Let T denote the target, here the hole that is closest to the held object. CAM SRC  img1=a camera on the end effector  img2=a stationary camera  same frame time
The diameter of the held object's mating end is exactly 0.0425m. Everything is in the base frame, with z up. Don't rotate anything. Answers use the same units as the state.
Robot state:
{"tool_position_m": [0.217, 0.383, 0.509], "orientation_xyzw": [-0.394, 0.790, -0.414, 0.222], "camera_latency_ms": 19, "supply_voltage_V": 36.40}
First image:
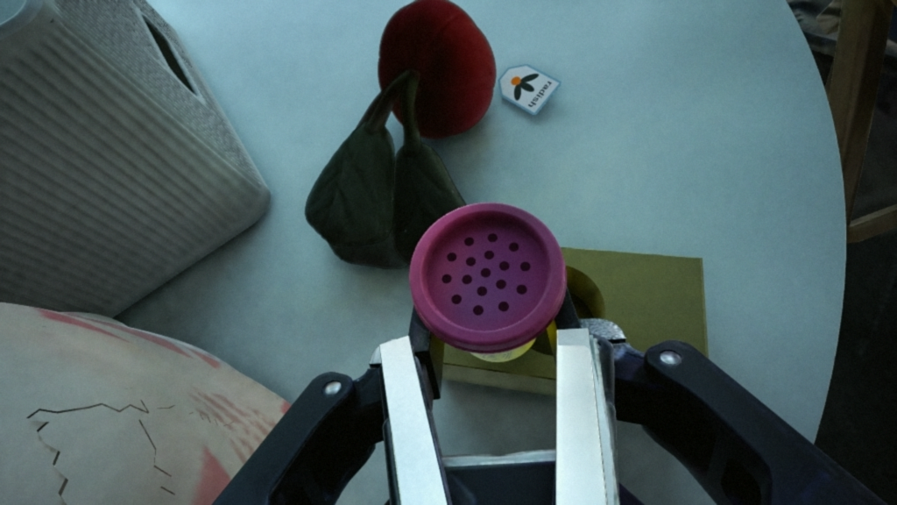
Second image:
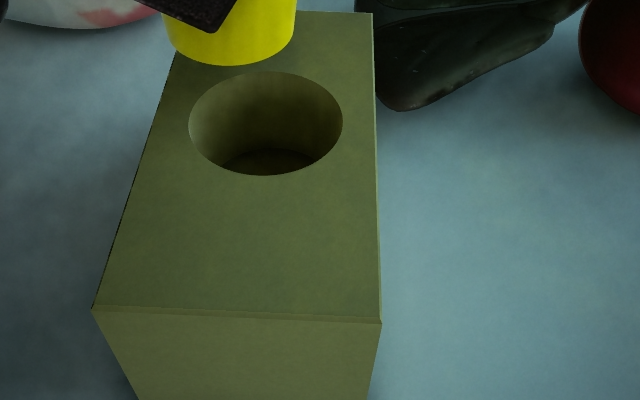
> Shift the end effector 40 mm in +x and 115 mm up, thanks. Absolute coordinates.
[0.257, 0.383, 0.624]
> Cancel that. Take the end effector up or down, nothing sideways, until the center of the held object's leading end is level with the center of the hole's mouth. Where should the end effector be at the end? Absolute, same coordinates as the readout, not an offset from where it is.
[0.217, 0.383, 0.496]
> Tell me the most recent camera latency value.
19 ms
